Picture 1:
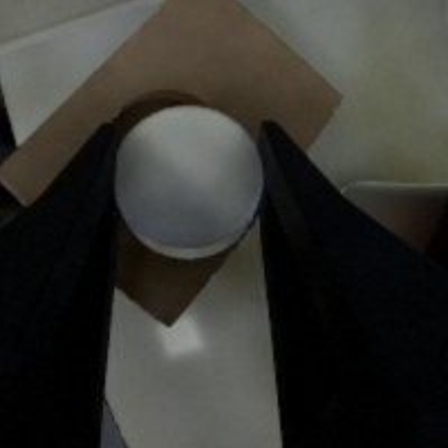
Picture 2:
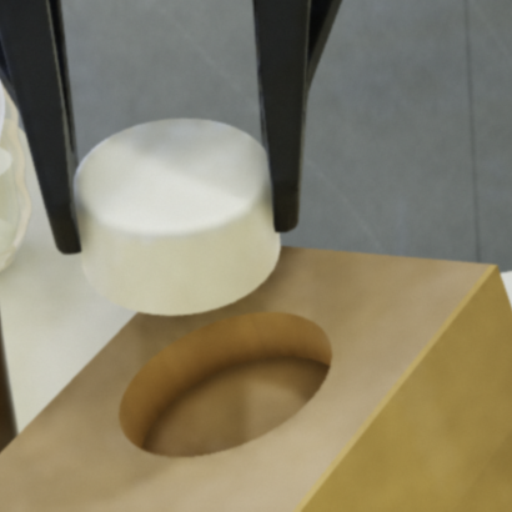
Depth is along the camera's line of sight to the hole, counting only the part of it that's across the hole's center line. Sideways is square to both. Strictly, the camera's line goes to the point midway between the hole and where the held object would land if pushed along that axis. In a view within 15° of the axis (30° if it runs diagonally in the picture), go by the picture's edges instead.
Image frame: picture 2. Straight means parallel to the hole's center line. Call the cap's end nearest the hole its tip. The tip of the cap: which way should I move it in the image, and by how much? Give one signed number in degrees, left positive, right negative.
-14°
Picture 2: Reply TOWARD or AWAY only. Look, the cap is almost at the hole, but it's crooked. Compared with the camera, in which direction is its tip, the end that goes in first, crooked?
AWAY
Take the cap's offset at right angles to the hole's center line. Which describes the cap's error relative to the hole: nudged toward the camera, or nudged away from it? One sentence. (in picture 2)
It's nudged away from the camera.
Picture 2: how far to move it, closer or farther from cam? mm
closer, 11.3 mm
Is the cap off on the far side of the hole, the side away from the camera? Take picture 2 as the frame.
Yes
